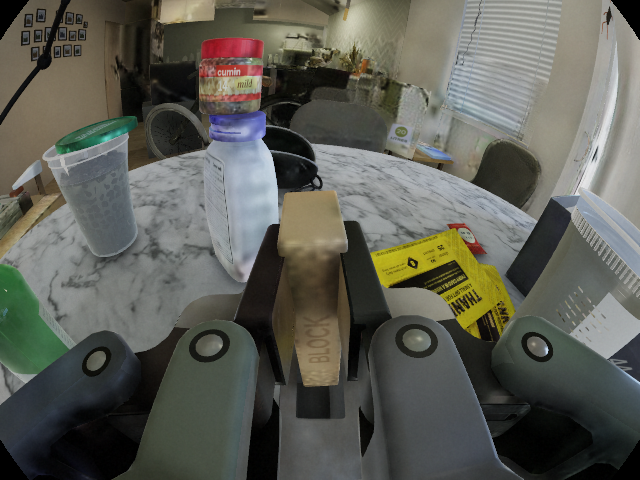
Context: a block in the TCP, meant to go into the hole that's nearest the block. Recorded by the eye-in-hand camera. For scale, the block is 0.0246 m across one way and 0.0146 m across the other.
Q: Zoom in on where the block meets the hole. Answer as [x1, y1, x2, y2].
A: [190, 140, 530, 480]
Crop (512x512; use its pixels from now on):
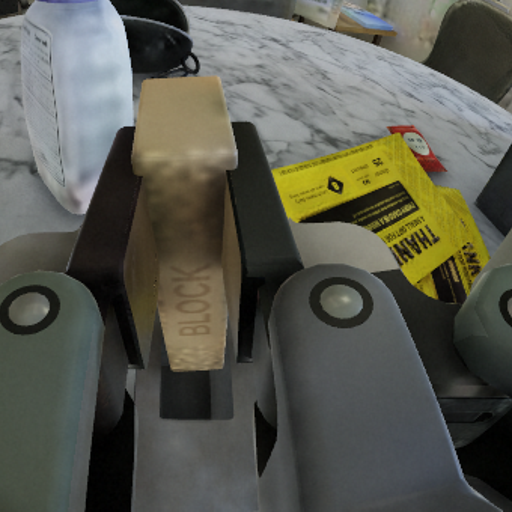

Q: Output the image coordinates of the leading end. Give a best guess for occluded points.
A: (195, 334)

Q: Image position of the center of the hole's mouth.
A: (196, 371)

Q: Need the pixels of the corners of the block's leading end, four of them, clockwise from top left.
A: (170, 301), (216, 298), (223, 369), (171, 372)

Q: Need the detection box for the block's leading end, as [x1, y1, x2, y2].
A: [170, 298, 223, 372]

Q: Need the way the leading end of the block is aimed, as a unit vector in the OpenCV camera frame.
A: [0.03, 0.81, 0.59]

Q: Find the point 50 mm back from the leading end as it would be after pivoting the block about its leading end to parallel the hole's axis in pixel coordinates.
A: (227, 224)

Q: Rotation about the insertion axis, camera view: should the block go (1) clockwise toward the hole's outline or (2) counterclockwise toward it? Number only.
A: 1

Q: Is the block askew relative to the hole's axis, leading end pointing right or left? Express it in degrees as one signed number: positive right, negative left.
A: 9

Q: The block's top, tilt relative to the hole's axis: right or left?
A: left

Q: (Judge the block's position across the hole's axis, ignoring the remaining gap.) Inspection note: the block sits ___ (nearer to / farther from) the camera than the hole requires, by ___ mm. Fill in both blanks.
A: Farther from, 10.0 mm

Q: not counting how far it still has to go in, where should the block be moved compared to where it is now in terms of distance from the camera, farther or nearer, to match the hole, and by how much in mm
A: nearer, 10.0 mm

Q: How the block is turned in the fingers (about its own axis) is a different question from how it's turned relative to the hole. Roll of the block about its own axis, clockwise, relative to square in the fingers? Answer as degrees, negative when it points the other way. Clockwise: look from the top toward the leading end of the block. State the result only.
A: -2
